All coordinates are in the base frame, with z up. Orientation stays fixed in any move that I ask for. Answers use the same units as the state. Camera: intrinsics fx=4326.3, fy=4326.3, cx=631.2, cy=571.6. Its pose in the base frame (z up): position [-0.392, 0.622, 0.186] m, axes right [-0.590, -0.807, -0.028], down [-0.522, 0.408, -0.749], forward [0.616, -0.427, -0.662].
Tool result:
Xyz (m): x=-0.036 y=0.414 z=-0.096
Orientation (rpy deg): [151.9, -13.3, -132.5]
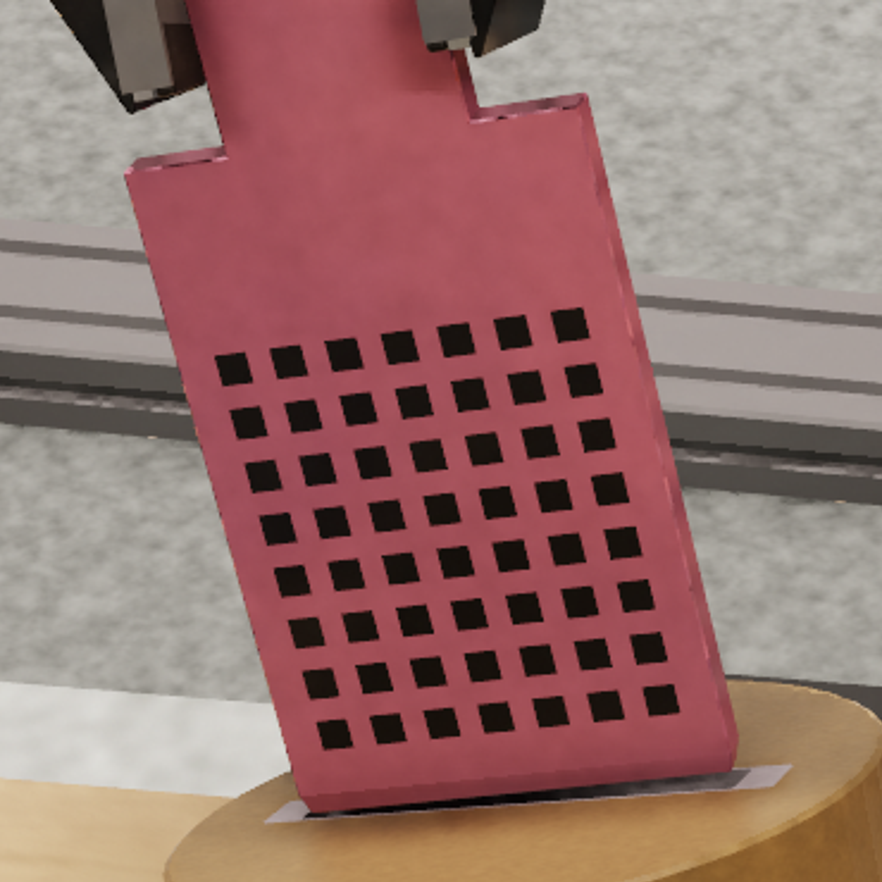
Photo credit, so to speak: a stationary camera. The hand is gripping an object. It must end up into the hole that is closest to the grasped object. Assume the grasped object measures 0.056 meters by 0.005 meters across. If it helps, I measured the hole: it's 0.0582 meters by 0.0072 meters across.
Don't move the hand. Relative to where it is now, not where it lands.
x=0.000 y=0.000 z=0.000
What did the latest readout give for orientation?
[151.9, -13.3, -132.5]
